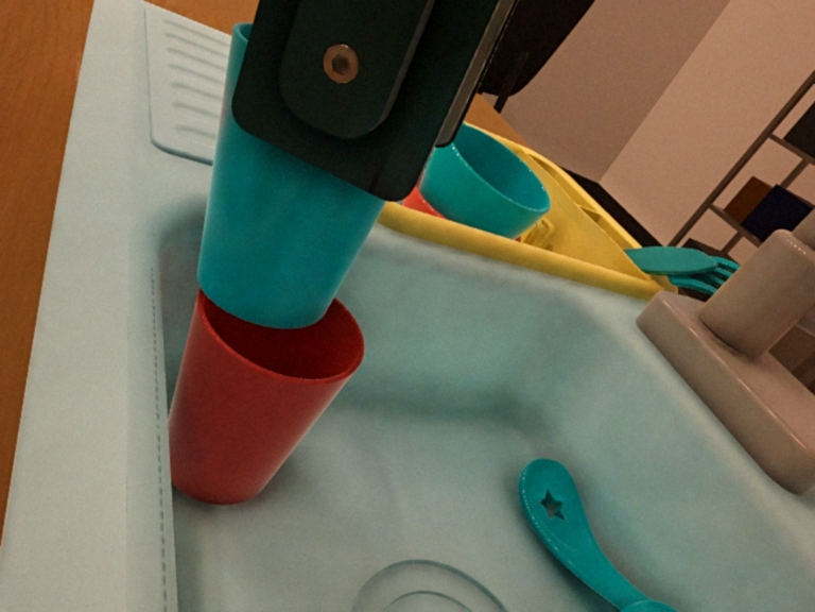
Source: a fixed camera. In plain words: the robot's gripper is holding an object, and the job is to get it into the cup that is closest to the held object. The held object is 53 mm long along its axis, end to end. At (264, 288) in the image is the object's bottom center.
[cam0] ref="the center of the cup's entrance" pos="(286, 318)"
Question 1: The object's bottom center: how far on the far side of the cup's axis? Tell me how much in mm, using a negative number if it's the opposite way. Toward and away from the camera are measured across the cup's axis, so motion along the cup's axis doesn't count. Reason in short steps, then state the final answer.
Bottom at (264, 288), cup at (286, 318)
Gap along the axis ≈ 3.5 mm
Pushed straight in, it lands at (259, 299)
Its miss has a component of 5.8 px further from the camera
Scale that way ≈ 2.41 px/mm
Offset = 5.8 / 2.41 = 2.4 mm
Final answer: 2.4
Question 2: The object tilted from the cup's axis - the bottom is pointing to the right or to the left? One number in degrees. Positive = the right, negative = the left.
5
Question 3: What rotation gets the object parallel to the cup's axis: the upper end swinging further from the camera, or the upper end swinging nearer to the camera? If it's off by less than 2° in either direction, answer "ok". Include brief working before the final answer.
Bottom at (264, 288)
30 mm back along its center line: (303, 174)
If it were straight, that would be at (312, 181)
The difference has a component of 2.7 px further from the camera
At about 1.82 px/mm, that's 2.7 / 1.82 = 1.5 mm
Its upper end leans asin(1.5 / 30) = 3° that way, so its bottom points nearer to the camera
Final answer: Nearer
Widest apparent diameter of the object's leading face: 135 px
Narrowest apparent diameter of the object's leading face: 67 px
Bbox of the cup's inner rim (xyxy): [204, 267, 359, 378]
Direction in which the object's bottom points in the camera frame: [-0.39, 0.80, 0.45]
